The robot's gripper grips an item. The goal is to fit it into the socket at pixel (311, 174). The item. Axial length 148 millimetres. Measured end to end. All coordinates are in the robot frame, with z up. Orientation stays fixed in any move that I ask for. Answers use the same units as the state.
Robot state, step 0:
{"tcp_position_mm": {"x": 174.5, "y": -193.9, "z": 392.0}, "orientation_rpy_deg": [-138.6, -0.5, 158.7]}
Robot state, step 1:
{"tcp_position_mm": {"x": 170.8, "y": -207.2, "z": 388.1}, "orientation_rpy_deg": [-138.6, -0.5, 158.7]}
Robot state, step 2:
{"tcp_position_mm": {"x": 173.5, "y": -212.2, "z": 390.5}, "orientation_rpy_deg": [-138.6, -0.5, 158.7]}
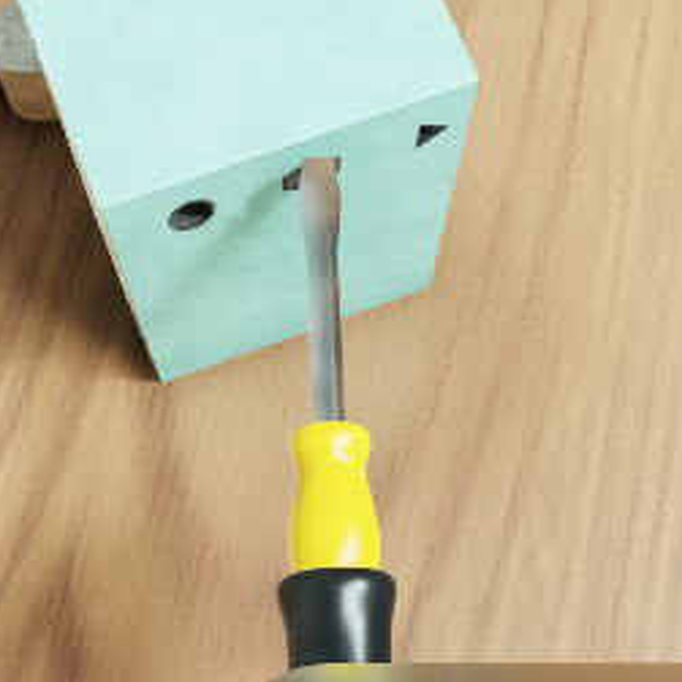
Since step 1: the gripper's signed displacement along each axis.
{"x": 2.7, "y": -5.0, "z": 2.4}
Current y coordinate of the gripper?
-212.2 mm
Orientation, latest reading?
[-138.6, -0.5, 158.7]
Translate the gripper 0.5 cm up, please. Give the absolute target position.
{"x": 173.5, "y": -212.2, "z": 395.5}
